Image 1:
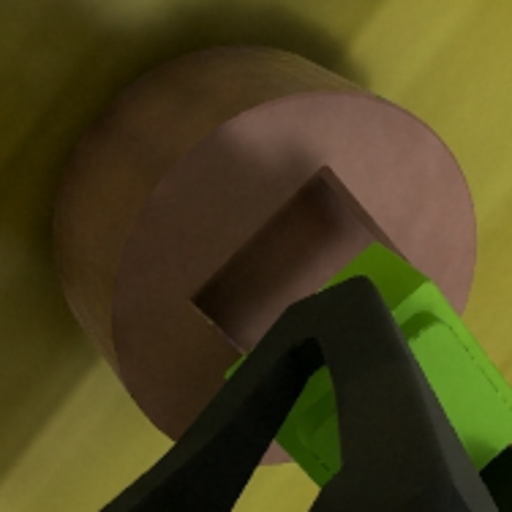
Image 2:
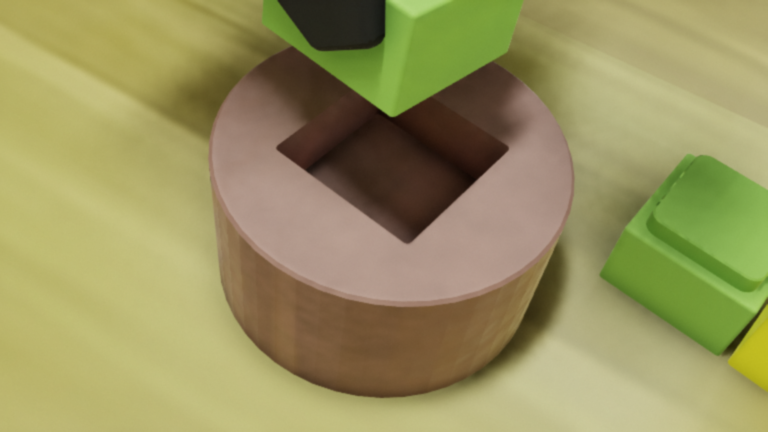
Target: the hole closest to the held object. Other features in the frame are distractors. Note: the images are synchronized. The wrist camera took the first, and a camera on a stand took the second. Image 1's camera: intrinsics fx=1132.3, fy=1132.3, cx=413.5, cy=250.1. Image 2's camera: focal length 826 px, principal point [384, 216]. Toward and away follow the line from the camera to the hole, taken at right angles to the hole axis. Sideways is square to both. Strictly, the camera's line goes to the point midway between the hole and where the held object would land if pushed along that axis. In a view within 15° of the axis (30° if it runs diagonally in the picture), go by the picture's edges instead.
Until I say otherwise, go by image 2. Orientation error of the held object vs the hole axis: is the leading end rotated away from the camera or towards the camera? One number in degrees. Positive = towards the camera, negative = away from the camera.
6
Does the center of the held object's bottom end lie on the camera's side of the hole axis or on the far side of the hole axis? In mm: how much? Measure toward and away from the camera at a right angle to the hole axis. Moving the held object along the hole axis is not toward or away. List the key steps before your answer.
Image 2: leading end at [386, 38], hole at [394, 148]
Image 1: leading end at [354, 370], hole at [311, 289]
Let g be the gap along the axis, d the offset away from image 2's camera, and s the offset to the right in image 2
s ≈ -4.5 mm
In image 2 it looks 19.0 mm out along the axis: 0.68 g + 0.73 d + 0.01 s = 19.0
In image 1 it looks 14.0 mm out along the axis: 0.59 g - 0.71 d - 0.39 s = 14.0
Solving: g = 24.6 mm, d = 3.2 mm
So: Far side, 3.2 mm
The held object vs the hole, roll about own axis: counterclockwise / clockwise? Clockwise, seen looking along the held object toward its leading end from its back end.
Clockwise
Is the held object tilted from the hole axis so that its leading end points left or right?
Left
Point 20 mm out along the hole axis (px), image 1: [365, 335]
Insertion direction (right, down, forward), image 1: [-0.52, -0.36, 0.78]
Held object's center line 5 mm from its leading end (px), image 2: [391, 14]
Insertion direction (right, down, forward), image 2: [-0.10, 0.61, 0.79]
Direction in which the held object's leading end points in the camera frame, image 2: [-0.16, 0.68, 0.71]
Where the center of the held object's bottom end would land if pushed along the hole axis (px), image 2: [374, 133]
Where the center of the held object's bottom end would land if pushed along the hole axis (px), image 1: [289, 310]
